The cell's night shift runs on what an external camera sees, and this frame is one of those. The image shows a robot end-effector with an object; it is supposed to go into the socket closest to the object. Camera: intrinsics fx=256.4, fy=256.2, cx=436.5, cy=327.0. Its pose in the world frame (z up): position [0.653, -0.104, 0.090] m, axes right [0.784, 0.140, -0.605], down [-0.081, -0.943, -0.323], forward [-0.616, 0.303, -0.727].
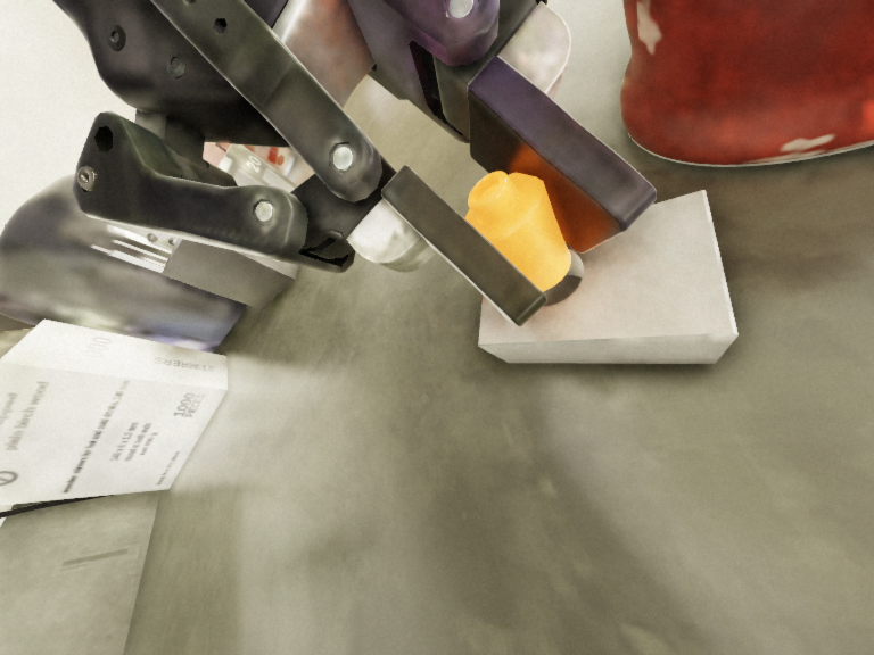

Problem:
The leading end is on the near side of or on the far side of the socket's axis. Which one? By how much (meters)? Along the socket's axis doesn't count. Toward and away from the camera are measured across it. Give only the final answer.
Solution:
0.0002 m to the far side
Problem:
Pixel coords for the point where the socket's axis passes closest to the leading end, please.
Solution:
[540, 267]
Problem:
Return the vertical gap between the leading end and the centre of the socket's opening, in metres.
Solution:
0.0048
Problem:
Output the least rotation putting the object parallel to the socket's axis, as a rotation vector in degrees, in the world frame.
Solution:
[5, 4, 0]
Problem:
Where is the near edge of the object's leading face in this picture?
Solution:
[552, 287]
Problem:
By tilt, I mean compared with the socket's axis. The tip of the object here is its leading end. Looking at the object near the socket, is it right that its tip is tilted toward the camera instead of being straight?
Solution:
Yes
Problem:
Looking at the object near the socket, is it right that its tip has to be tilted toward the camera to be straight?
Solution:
No
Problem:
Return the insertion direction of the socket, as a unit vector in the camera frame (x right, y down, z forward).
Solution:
[0.61, 0.32, 0.73]
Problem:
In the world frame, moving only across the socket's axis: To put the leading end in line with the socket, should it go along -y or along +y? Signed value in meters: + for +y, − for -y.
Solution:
-0.0001
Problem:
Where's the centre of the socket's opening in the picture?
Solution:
[546, 276]
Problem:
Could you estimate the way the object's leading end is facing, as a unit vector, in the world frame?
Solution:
[0.06, -0.08, -0.99]
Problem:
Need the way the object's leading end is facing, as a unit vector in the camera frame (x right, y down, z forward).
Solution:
[0.64, 0.39, 0.66]
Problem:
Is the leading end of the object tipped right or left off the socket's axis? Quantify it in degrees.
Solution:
1 degree right
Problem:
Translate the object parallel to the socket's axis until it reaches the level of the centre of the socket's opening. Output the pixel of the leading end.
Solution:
[545, 276]
